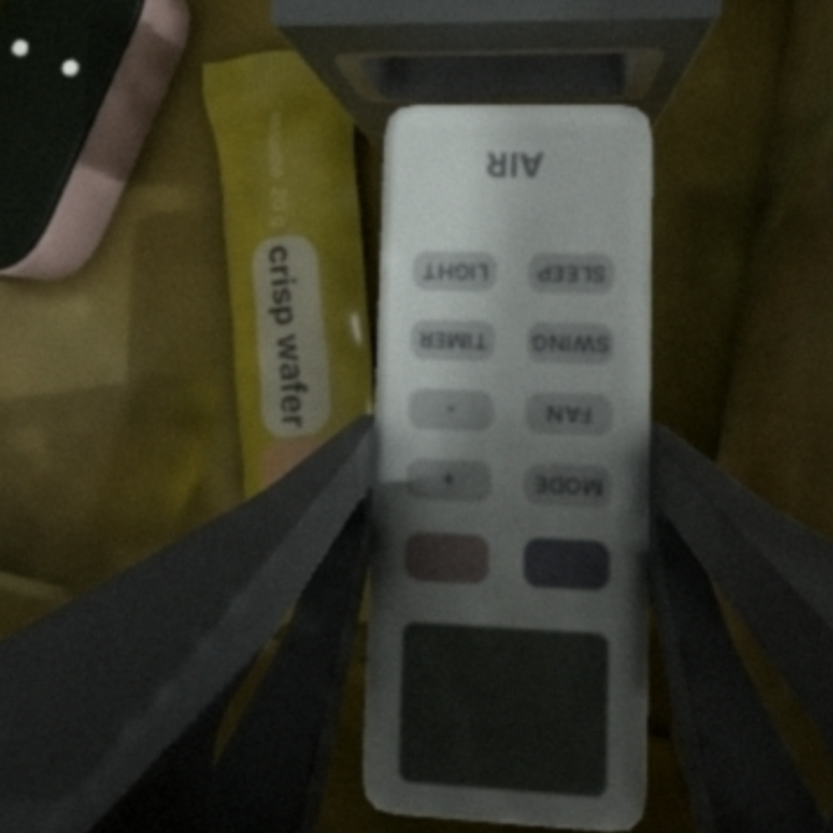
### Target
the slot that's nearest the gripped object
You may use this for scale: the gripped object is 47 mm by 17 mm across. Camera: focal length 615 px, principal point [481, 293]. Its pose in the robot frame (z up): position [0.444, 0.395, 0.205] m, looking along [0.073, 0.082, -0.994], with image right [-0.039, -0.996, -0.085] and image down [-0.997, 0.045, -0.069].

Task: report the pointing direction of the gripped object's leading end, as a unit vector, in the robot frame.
[1.00, -0.06, 0.01]
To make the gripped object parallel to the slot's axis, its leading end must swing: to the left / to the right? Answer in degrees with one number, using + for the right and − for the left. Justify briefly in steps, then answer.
Leading end at [517, 116]
50 mm back along its center line: [511, 388]
If it were straight, that would be at [512, 388]
The difference has a component of 0.6 px to the left
At about 5.56 px/mm, that's 0.6 / 5.56 = 0.1 mm
Its tail end leans asin(0.1 / 50) = 0° that way
Final answer: 0
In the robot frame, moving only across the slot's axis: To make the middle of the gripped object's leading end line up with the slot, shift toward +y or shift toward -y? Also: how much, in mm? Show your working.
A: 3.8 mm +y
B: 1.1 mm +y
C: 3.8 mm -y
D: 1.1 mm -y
Move to the right ≈ -3.7 mm, along [-0.06, -1.00, -0.05]
Move away from the viewer ≈ 2.8 mm, along [0.00, 0.05, -1.00]
y: -3.7 × -1.0 + 2.8 × 0.05 = 3.8 mm
Final answer: A
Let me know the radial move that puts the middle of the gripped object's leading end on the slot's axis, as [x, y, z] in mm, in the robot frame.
[0.2, 3.8, -2.6]
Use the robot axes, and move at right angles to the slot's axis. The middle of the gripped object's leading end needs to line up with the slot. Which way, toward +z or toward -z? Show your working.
Move to the right ≈ -3.7 mm, along [-0.06, -1.00, -0.05]
Move away from the viewer ≈ 2.8 mm, along [0.00, 0.05, -1.00]
z: -3.7 × -0.05 + 2.8 × -1.0 = -2.6 mm
Final answer: -z
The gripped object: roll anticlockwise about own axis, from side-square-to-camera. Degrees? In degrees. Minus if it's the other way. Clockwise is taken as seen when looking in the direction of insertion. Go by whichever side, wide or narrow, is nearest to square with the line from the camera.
1
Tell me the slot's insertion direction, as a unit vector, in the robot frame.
[1.00, -0.06, 0.00]
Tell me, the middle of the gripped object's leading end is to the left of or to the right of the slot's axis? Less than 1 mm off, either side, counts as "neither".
right
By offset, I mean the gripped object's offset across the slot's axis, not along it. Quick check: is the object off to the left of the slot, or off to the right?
It's off to the right.
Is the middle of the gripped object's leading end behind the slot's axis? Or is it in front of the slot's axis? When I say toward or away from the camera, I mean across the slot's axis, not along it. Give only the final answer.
in front
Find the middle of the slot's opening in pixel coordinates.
[498, 78]
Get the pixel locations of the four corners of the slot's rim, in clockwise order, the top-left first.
[355, 57], [640, 52], [623, 97], [382, 99]
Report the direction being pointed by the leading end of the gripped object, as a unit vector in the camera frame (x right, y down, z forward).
[0.02, -1.00, 0.06]
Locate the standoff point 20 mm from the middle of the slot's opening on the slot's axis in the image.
[496, 181]
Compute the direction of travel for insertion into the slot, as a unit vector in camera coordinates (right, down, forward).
[0.02, -1.00, 0.07]
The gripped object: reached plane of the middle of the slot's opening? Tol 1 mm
no
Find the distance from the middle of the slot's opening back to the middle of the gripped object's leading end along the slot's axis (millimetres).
8.3 mm
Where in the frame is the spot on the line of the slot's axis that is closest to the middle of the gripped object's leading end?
[497, 121]
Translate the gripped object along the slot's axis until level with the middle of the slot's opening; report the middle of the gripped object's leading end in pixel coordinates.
[518, 72]
